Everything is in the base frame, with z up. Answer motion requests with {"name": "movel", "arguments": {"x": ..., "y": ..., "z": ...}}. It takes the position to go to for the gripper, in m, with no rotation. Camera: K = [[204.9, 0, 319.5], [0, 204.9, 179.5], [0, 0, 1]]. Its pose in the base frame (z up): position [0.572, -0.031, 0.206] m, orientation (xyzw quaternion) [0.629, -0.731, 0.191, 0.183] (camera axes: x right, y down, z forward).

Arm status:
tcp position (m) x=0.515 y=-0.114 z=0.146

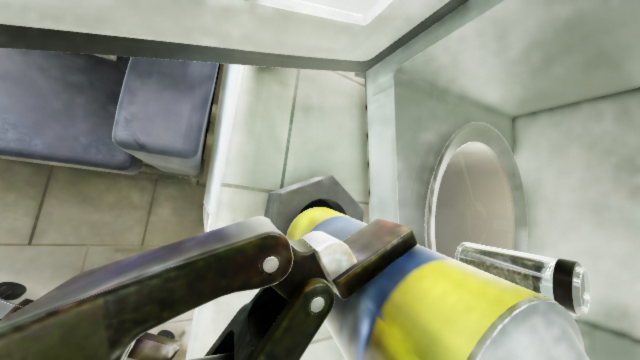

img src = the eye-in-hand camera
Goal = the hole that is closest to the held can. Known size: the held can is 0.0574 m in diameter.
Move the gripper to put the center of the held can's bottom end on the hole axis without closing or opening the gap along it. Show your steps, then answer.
Now at x=0.515 y=-0.114 z=0.146
Move by x=0.002 y=-0.010 z=0.000
x: 0.515 + 0.002 = 0.517
y: -0.114 - 0.010 = -0.124
z: 0.146 + 0.000 = 0.146
Answer: {"name": "movel", "arguments": {"x": 0.517, "y": -0.124, "z": 0.146}}
